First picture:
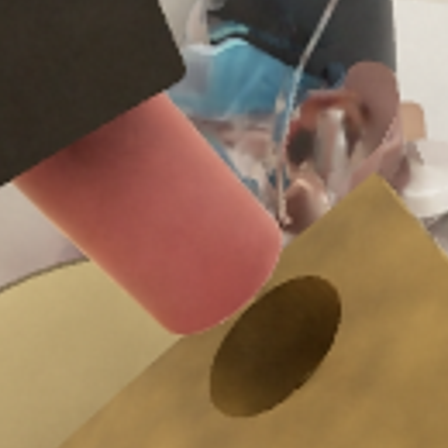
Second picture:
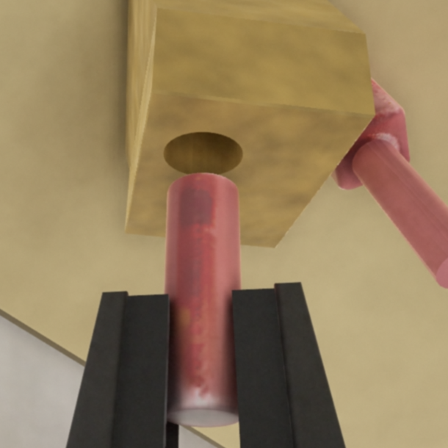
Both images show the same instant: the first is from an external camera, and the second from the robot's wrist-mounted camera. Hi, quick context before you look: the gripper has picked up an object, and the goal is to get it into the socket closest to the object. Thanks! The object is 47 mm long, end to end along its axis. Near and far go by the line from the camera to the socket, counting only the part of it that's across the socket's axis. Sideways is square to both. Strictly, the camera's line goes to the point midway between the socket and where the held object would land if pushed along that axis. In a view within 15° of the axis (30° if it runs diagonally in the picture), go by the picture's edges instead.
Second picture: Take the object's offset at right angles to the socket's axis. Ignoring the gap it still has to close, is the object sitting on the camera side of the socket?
Yes
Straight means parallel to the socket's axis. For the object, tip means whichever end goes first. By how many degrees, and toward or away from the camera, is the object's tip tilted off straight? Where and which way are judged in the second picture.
5 degrees, away from the camera.
